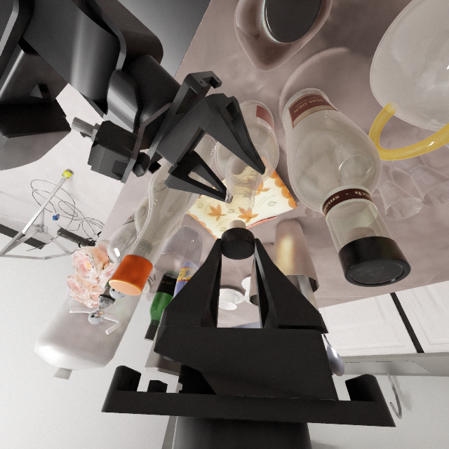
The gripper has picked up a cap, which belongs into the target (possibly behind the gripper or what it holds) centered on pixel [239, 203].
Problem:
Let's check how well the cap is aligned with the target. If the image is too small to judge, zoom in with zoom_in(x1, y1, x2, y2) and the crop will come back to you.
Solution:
zoom_in(190, 150, 300, 260)
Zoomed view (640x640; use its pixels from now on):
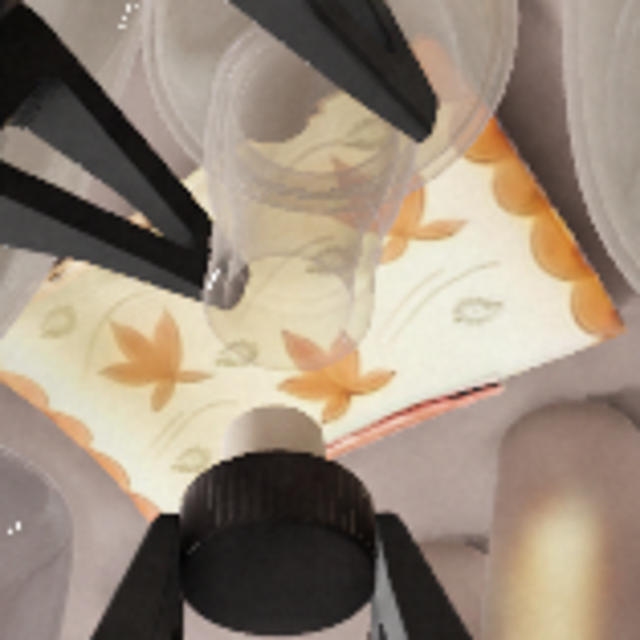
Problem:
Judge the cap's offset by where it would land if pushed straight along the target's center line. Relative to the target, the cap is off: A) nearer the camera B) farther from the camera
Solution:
A
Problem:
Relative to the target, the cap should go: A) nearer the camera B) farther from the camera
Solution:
B
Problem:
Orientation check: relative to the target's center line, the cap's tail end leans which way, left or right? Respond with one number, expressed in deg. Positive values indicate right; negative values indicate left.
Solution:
+7
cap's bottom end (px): x=273, y=436
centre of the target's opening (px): x=286, y=311
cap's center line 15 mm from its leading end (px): x=275, y=513
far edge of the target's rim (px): x=279, y=359
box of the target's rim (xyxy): [221, 258, 352, 359]
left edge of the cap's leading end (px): x=223, y=433
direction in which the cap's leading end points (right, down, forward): [0.03, -0.73, 0.68]
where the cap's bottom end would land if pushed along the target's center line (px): x=293, y=298
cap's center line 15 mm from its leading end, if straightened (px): x=263, y=511
